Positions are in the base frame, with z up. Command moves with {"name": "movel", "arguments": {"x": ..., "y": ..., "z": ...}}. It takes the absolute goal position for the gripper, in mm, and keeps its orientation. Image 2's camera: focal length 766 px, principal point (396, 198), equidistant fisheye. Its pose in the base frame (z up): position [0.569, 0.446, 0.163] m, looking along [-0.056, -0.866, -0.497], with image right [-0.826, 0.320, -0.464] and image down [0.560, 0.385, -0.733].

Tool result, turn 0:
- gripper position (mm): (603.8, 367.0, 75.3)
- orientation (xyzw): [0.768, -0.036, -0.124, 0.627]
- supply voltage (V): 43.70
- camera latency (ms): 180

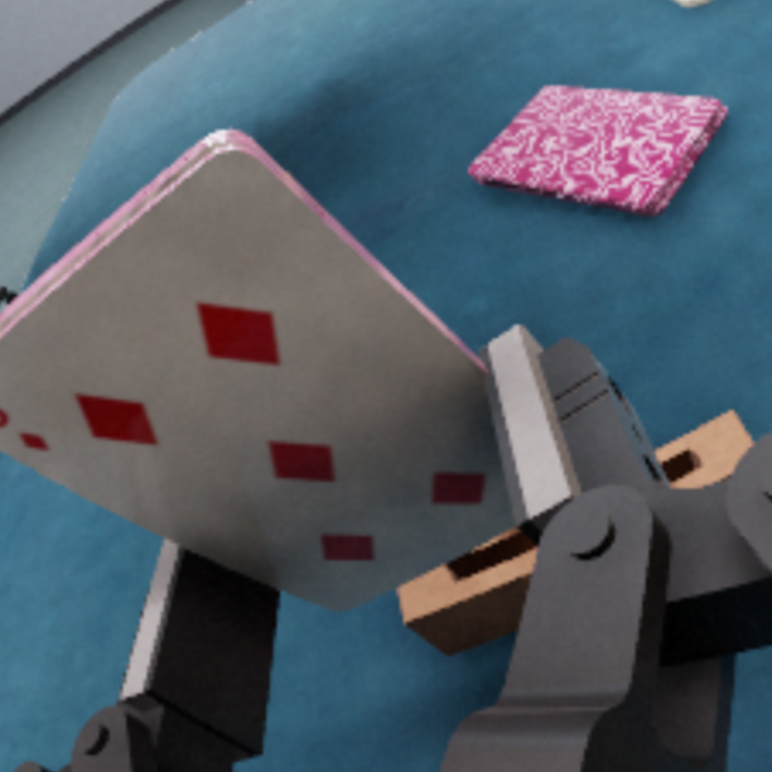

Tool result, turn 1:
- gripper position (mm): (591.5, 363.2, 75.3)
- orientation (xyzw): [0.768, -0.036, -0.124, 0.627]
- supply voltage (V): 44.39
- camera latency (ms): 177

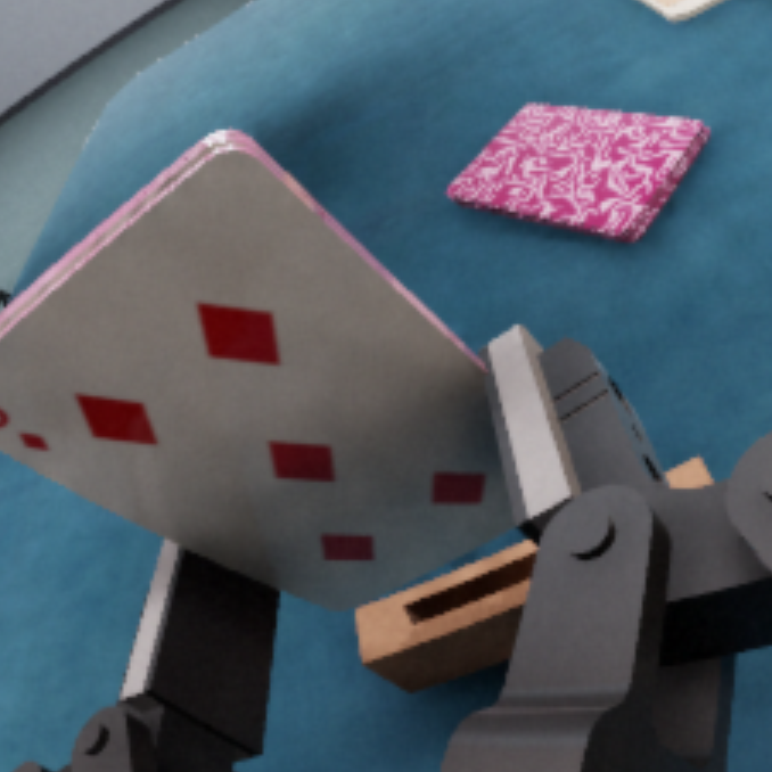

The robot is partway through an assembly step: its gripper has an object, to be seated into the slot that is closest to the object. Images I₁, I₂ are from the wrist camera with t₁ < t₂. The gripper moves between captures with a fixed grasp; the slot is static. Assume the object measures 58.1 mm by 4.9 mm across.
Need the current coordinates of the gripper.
(591.5, 363.2, 75.3)
